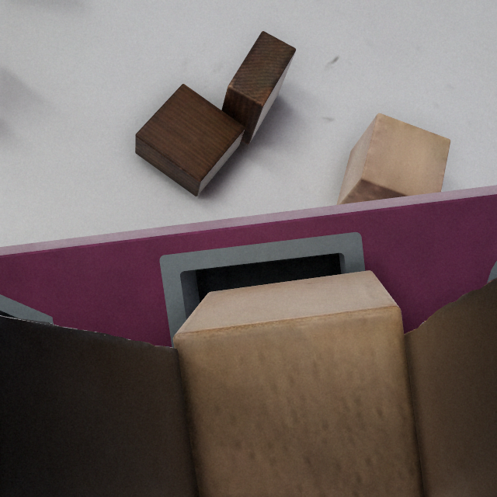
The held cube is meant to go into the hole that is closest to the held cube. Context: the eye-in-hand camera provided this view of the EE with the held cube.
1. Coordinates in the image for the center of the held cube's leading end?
[300, 360]
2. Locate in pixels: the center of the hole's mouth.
[270, 341]
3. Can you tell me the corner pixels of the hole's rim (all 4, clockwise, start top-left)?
[179, 271], [343, 252], [361, 411], [201, 426]
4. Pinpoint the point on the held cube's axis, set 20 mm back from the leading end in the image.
[300, 401]
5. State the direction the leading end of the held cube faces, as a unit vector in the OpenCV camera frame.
[0.09, -0.12, 0.99]
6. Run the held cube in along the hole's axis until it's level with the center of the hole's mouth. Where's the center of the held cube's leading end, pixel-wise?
[300, 353]
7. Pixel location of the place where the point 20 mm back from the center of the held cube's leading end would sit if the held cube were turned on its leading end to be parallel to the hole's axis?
[301, 400]
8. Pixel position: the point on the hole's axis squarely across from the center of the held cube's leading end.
[269, 348]
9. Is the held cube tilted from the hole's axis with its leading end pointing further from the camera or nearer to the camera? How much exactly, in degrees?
0.6° nearer
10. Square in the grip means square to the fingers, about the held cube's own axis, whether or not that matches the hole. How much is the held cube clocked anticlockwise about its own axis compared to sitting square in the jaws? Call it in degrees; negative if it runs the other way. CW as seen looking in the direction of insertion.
1.0
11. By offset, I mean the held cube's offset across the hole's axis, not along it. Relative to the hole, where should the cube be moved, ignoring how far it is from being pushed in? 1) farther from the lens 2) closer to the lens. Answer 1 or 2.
2
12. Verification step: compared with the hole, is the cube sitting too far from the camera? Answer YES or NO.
YES
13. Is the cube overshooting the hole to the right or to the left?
right
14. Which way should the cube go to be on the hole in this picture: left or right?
left
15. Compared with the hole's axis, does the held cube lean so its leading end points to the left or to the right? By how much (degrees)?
0.4° right
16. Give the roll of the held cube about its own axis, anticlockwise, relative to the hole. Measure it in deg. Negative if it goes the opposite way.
1.3
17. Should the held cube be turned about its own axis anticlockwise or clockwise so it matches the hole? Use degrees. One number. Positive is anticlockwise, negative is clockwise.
-1.3
